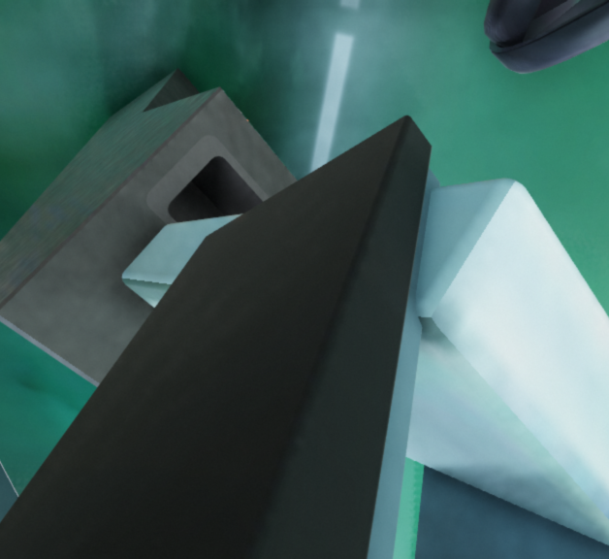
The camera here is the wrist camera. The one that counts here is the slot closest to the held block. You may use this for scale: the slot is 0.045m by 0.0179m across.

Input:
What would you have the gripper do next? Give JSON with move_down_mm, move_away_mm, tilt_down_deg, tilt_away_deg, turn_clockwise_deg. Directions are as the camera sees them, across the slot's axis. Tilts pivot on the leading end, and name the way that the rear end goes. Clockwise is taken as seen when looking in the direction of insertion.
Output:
{"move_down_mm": -16.7, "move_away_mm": 7.8, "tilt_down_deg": 5, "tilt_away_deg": 3, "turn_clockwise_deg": 0}
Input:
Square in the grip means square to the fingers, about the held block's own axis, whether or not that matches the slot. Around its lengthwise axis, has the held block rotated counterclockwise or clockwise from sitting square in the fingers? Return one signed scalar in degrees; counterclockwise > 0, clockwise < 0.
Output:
0
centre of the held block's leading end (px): [218, 313]
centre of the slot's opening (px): [258, 249]
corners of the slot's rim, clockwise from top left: [218, 151], [334, 281], [293, 334], [163, 209]
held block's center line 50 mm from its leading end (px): [348, 341]
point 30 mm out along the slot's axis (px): [329, 262]
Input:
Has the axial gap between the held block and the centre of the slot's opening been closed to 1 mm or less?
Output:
no
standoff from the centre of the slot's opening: 5.7 mm
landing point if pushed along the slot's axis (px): [207, 308]
